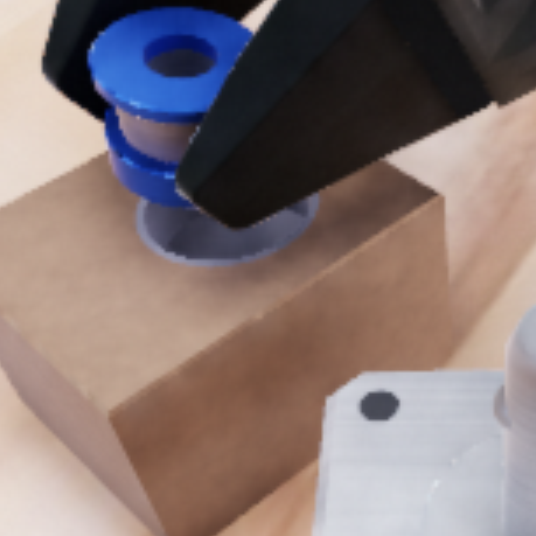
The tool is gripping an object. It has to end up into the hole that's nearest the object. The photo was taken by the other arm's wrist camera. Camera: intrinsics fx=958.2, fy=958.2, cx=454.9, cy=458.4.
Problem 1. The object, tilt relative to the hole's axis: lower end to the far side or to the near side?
Far side
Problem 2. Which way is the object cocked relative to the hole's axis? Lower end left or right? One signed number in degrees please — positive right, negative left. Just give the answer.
-7
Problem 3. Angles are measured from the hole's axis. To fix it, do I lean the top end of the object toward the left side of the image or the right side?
Left side
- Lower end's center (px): (193, 156)
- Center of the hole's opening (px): (227, 204)
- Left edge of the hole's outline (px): (144, 223)
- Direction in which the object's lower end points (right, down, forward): [-0.12, 0.56, 0.82]
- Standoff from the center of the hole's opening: 8.2 mm
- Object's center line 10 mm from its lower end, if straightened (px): (172, 83)
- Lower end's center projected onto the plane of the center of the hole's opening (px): (208, 208)
